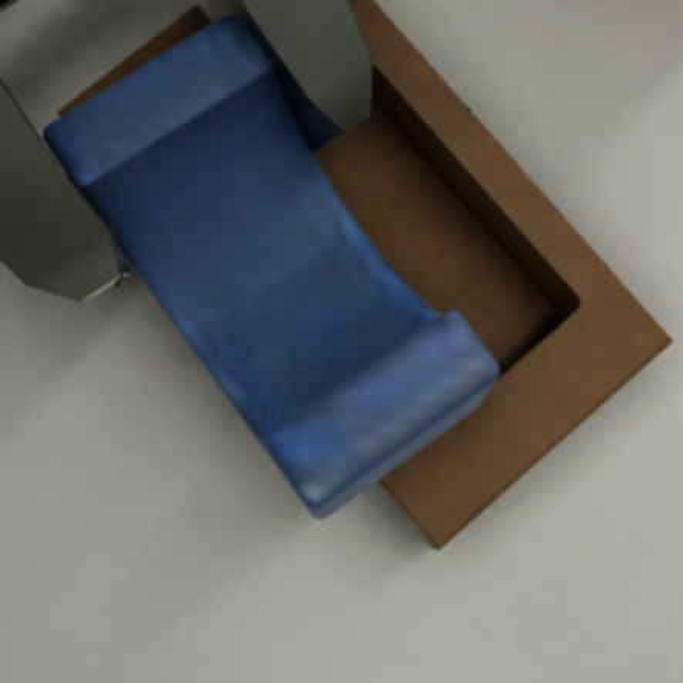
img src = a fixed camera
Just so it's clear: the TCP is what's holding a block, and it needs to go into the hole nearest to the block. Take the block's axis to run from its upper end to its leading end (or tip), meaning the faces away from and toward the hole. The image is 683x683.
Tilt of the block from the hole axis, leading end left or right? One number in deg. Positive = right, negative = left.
0
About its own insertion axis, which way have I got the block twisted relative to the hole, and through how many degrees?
Clockwise, through 5 degrees.
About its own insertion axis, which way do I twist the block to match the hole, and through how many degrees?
Counterclockwise, through 5 degrees.
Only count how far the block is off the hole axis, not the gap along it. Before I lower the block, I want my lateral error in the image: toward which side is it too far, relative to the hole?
The left.
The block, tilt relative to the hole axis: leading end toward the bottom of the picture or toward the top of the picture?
down
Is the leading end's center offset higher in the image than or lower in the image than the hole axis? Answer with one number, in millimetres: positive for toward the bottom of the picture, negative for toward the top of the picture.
+14.0
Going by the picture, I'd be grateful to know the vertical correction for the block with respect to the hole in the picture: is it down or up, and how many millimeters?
Up, 14.0 mm
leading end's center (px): [282, 301]
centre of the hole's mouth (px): [379, 217]
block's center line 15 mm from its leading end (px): [276, 276]
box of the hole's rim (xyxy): [169, 8, 584, 434]
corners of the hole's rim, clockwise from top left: [169, 130], [325, 8], [584, 303], [434, 434]
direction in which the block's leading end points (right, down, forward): [-0.11, 0.18, 0.98]
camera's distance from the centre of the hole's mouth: 19.7 cm
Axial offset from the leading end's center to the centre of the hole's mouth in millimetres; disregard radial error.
Unclear when looking along the axis: about 0 to 18 mm. A look from the side would help.
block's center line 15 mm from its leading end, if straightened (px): [276, 282]
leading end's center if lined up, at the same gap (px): [379, 212]
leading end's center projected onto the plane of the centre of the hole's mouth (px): [283, 305]
